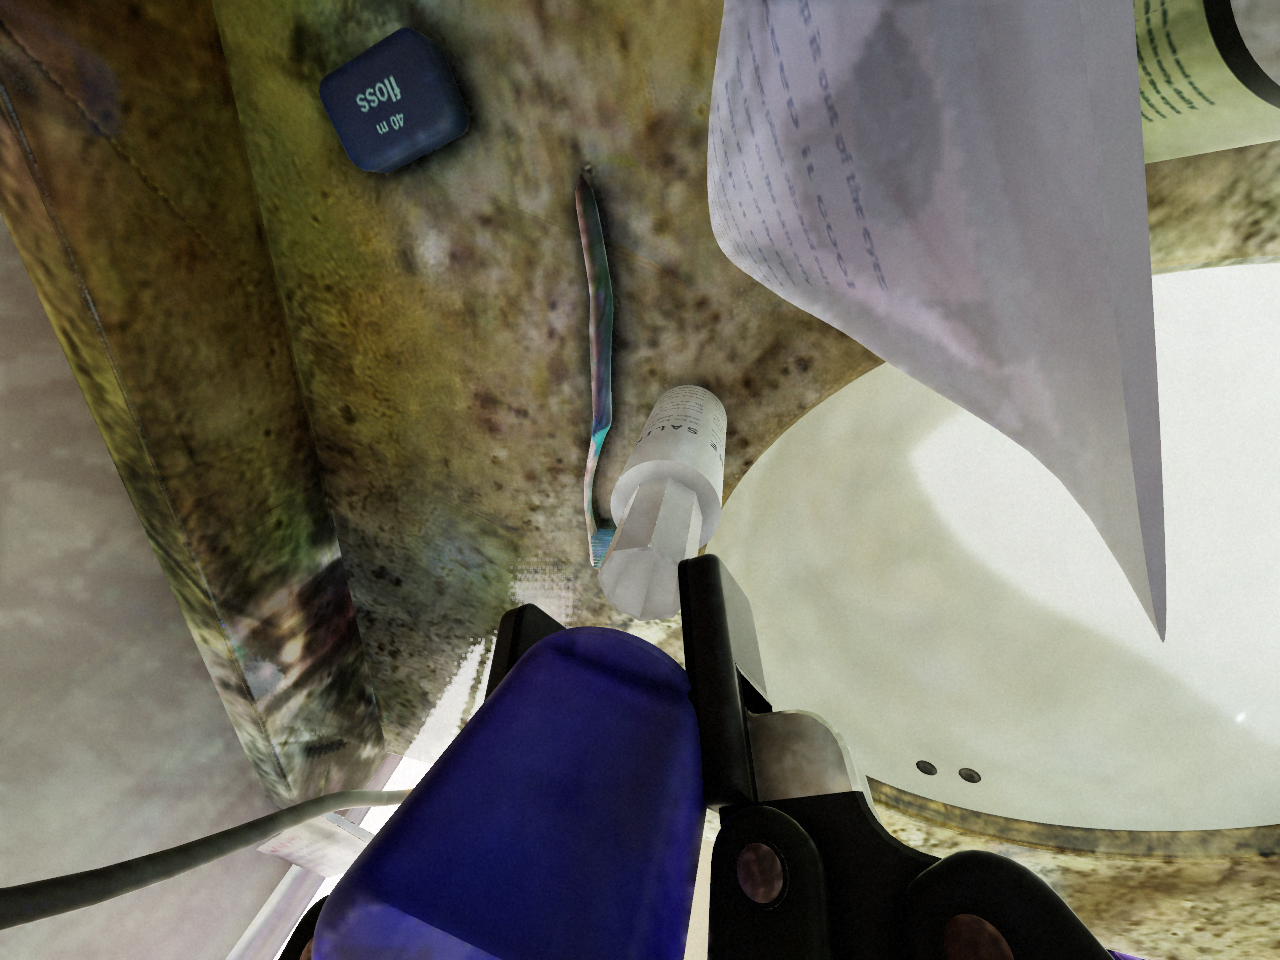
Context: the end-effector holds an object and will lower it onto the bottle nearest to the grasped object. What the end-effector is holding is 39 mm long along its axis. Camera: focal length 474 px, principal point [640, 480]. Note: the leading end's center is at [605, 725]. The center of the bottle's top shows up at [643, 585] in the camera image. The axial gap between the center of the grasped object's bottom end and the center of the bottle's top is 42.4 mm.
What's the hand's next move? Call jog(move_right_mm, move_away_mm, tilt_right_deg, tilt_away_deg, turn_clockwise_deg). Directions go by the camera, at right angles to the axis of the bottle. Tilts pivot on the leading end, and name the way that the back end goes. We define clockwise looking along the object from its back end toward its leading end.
jog(0.0, 6.6, 7, 13, 0)
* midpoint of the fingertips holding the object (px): [625, 601]
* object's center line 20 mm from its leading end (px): [554, 840]
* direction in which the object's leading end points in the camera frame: [0.24, -0.21, 0.95]
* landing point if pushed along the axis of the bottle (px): [649, 565]
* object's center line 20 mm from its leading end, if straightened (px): [565, 870]
